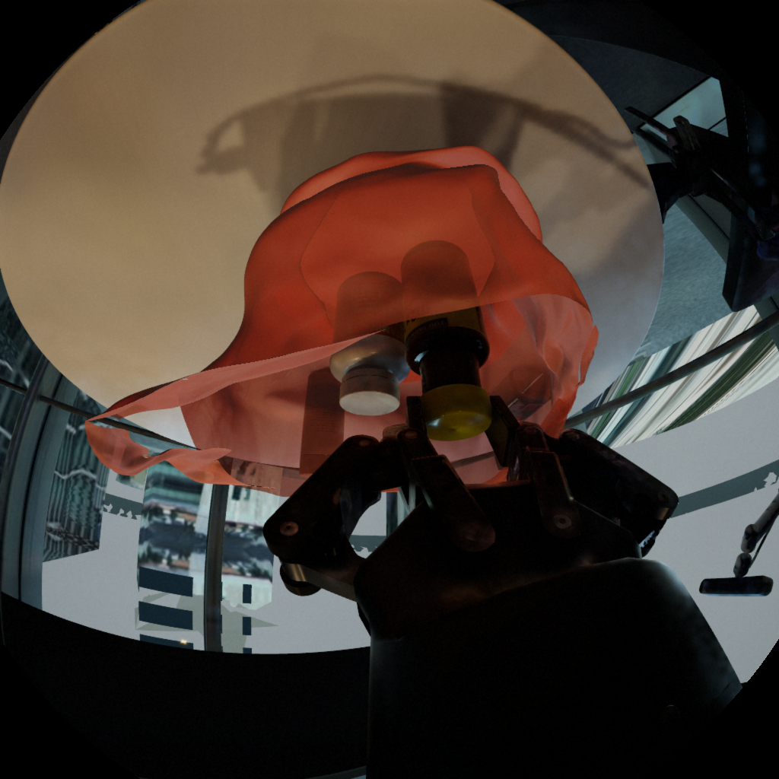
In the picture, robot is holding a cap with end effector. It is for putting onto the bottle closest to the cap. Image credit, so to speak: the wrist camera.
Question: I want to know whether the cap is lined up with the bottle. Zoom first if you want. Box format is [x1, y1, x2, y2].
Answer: [400, 350, 500, 450]
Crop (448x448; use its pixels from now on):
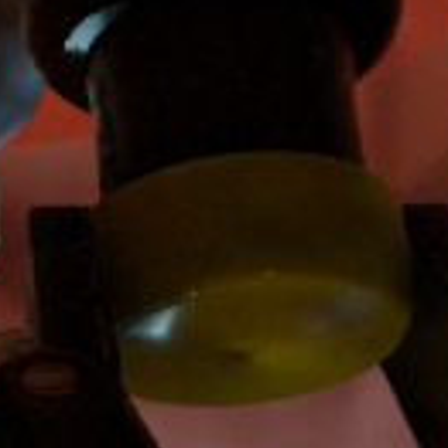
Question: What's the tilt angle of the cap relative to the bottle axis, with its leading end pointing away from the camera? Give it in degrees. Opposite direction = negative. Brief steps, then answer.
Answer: If it were straight, the cap would be seen about 67° from end-on
It's seen about 63° from end-on
Its back end leans 67 - 63 = 4° nearer to the camera, so its leading end points further from the camera
Answer: 4
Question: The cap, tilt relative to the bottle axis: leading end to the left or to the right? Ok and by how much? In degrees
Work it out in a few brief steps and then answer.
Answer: Leading end at (236, 238)
10 mm back along its center line: (246, 313)
If it were straight, that would be at (243, 315)
The difference has a component of 2.2 px to the right
At about 8.56 px/mm, that's 2.2 / 8.56 = 0.3 mm
Its back end leans asin(0.3 / 10) = 2° that way, so its leading end points to the left
Answer: left, 2°
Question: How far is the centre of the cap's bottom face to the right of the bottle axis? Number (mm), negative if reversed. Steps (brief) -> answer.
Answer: Leading end at (236, 238), bottle at (236, 207)
Gap along the axis ≈ 4.0 mm
Pushed straight on, it lands at (232, 207)
Its miss has a component of 3.2 px to the left
Scale that way ≈ 8.26 px/mm
Offset = 3.2 / 8.26 = 0.4 mm
Answer: -0.4
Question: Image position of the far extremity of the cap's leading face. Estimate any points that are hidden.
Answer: (243, 306)
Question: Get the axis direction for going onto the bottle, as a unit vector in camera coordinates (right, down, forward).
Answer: [-0.01, -0.89, 0.45]
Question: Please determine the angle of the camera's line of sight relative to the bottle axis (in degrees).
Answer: 65°
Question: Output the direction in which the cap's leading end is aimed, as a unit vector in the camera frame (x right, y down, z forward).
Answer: [-0.02, -0.86, 0.51]
